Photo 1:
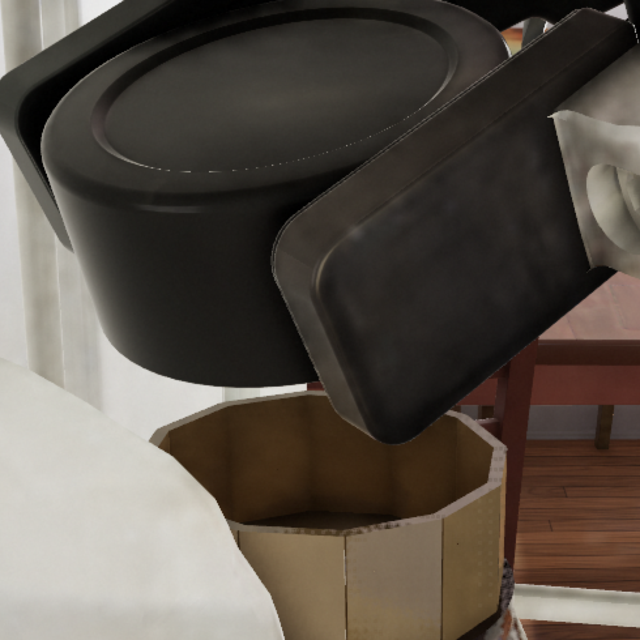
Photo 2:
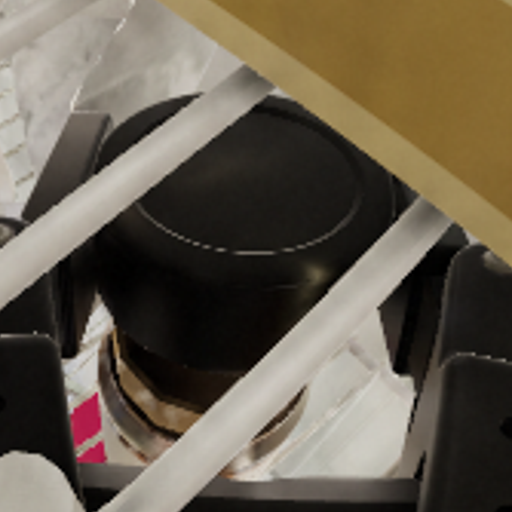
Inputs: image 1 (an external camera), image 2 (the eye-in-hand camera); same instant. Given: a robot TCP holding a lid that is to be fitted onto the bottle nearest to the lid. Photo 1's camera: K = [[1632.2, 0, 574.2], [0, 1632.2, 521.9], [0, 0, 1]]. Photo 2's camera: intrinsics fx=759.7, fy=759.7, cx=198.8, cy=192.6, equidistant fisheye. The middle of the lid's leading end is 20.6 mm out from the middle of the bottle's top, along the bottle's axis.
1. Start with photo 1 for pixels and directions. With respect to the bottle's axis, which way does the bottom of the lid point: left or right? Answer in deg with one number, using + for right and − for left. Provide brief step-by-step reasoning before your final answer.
Bottom at (320, 260)
10 mm back along its center line: (297, 169)
If it were straight, that would be at (318, 160)
The difference has a component of 21.7 px left
At about 10.54 px/mm, that's 21.7 / 10.54 = 2.1 mm
Its top leans asin(2.1 / 10) = 12° that way, so its bottom points right
Answer: 12

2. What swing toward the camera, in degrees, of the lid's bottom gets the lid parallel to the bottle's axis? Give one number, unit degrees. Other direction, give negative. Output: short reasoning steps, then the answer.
If it were straight, the lid would be seen about 74° from end-on
It's seen about 62° from end-on
Its top leans 74 - 62 = 12° toward the camera, so its bottom points away from the camera
Answer: 12

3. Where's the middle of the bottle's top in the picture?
(325, 454)

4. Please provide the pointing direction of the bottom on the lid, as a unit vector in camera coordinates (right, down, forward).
[0.12, 0.77, 0.62]

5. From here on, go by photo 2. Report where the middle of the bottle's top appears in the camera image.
(218, 316)

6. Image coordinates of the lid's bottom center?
(234, 263)

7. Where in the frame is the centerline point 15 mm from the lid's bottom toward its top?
(240, 189)

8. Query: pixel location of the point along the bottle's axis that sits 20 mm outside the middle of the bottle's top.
(230, 264)

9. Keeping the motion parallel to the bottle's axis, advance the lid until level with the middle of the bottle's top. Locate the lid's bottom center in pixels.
(221, 317)

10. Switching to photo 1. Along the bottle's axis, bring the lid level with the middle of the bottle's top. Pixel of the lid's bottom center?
(322, 452)
